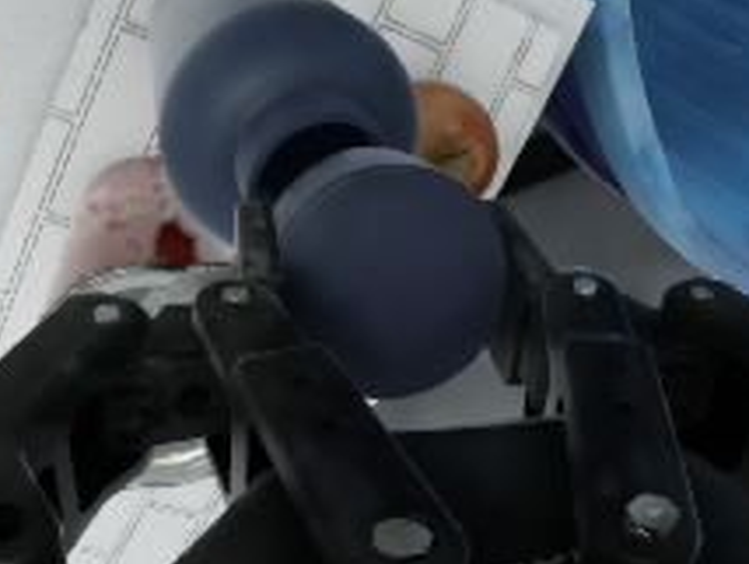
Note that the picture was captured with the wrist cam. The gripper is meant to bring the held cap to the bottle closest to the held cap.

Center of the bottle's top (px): [328, 192]
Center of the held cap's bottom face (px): [368, 251]
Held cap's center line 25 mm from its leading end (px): [389, 282]
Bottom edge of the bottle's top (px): [325, 267]
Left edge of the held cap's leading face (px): [263, 254]
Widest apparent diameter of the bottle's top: 165 px
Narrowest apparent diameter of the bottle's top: 149 px
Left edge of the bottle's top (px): [246, 196]
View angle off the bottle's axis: 24°
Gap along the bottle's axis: 0.021 m
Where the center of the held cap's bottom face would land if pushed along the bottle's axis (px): [344, 212]
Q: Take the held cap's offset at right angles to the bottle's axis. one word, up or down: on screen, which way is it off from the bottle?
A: down
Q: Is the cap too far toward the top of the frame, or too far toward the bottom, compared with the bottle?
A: Too far toward the bottom
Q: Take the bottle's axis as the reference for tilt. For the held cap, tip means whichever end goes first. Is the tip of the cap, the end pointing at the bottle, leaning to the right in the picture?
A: Yes
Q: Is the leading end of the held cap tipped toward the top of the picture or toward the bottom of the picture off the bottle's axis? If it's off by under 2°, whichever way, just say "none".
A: Down
